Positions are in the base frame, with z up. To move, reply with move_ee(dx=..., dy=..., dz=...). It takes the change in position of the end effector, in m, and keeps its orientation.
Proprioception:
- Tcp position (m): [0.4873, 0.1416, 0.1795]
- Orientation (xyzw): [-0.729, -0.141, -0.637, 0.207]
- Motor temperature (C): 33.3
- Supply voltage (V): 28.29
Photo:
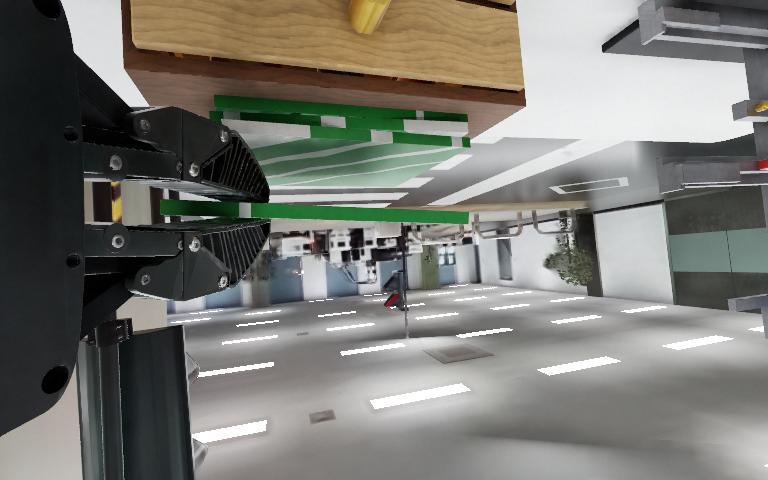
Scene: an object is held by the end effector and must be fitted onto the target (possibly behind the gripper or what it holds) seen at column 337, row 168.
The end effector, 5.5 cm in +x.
move_ee(dx=0.0550, dy=0.0000, dz=0.0000)
